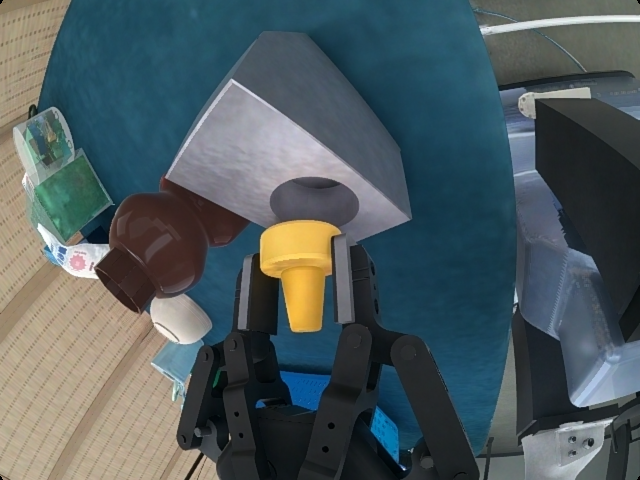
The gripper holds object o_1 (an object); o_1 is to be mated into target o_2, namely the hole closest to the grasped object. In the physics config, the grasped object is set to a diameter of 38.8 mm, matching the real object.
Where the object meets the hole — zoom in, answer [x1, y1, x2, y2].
[210, 120, 440, 350]
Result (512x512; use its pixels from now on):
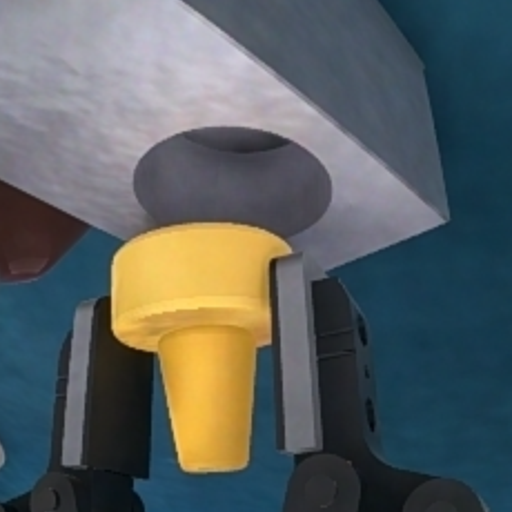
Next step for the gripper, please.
Swing the object's rear end 7° left and 8° toward the camera, pivoting on its leading end. Shift the object 4.9 mm right and 16.3 mm toward the camera. Then push it straight in.
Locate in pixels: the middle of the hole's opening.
[232, 193]
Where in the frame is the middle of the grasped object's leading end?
[202, 258]
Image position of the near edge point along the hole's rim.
[239, 126]
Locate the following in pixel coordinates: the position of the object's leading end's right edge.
[291, 254]
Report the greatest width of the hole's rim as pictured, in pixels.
199 px
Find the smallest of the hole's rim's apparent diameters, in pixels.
118 px
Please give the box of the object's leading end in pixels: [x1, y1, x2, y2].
[113, 219, 291, 287]
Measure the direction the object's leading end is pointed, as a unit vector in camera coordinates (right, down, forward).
[-0.07, -0.93, 0.35]
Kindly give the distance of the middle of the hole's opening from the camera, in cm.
12.1 cm
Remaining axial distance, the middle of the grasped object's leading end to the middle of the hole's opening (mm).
6.0 mm
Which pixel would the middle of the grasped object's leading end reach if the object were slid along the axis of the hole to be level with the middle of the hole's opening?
[204, 234]
